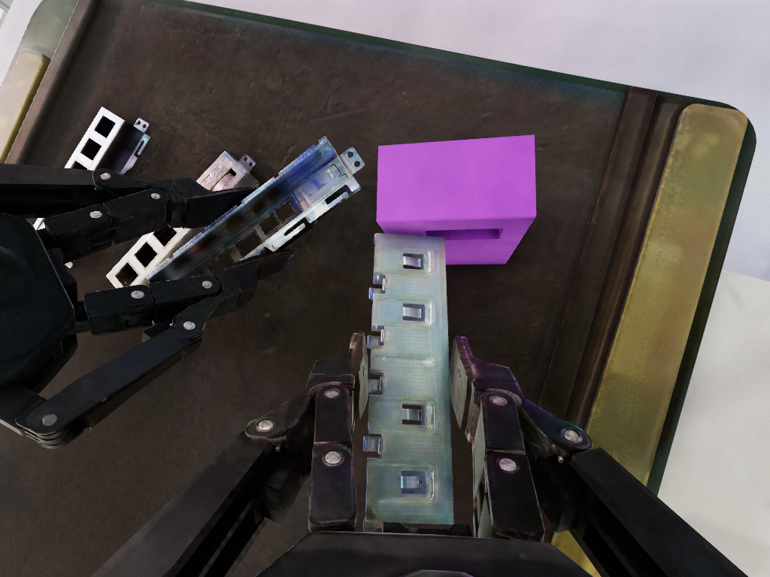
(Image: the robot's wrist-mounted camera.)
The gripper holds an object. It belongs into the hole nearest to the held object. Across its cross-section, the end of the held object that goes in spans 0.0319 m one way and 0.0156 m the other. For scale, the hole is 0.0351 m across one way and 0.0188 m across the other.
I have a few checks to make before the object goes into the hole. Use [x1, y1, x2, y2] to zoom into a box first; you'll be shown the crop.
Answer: [270, 210, 620, 560]
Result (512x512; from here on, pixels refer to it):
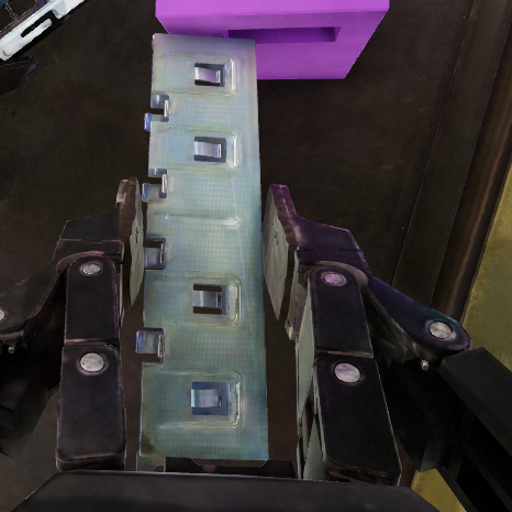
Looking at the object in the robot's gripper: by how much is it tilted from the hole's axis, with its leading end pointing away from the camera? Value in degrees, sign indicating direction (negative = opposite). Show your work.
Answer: If it were straight, the object would be seen about 76° from end-on
It's seen about 64° from end-on
Its tail end leans 76 - 64 = 12° nearer to the camera, so its leading end points further from the camera
Final answer: 12
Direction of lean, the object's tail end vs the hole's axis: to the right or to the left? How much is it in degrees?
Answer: 0 degrees
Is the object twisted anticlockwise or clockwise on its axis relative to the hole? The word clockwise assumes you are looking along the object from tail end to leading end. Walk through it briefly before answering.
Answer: Across its leading end, its midline runs from (152, 39) to (251, 45)
Matched to the hole, that would run from (153, 44) to (252, 40)
So it's rolled about 14° clockwise
Final answer: clockwise
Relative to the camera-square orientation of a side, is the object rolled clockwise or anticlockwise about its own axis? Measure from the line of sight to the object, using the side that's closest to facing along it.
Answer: clockwise
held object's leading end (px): (201, 42)
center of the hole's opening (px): (280, 36)
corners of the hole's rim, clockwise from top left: (221, 29), (341, 26), (335, 41), (226, 44)
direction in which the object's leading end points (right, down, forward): [0.04, -0.95, 0.32]
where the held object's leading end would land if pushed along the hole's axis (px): (202, 37)
